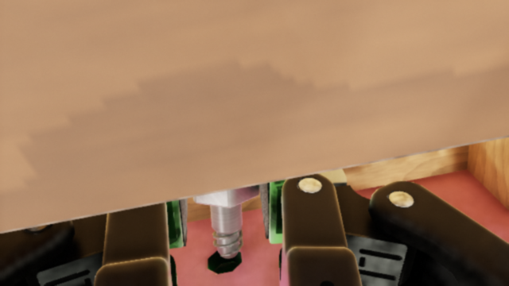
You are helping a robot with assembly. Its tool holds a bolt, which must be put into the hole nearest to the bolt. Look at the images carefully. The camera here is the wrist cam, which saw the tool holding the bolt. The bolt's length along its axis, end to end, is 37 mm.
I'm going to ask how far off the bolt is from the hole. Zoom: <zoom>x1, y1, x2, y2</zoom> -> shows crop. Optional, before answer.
<zoom>160, 156, 290, 286</zoom>
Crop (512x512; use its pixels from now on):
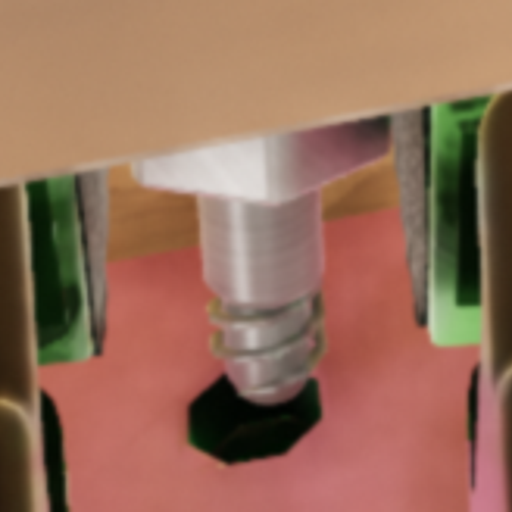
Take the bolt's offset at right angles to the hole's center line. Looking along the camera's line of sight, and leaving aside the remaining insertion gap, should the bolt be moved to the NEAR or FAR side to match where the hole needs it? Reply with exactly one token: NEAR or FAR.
FAR
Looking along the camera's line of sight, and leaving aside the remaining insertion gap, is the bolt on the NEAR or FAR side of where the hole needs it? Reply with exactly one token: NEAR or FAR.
NEAR
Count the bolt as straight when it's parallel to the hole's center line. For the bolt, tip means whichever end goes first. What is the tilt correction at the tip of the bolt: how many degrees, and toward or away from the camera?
6° away from the camera
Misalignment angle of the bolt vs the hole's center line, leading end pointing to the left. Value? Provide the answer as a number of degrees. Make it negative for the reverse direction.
9
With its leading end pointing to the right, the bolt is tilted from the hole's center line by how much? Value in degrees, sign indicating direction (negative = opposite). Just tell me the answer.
-9
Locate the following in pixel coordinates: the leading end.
[271, 387]
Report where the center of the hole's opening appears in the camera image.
[252, 405]
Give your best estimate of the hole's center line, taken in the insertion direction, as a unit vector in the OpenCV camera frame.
[0.16, 0.87, 0.47]
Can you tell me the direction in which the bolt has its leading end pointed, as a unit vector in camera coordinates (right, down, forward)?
[0.03, 0.93, 0.36]
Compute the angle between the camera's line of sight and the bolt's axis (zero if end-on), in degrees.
55
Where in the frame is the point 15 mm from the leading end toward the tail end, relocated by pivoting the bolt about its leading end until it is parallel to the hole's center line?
[236, 247]
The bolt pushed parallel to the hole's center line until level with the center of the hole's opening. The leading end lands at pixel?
[275, 404]
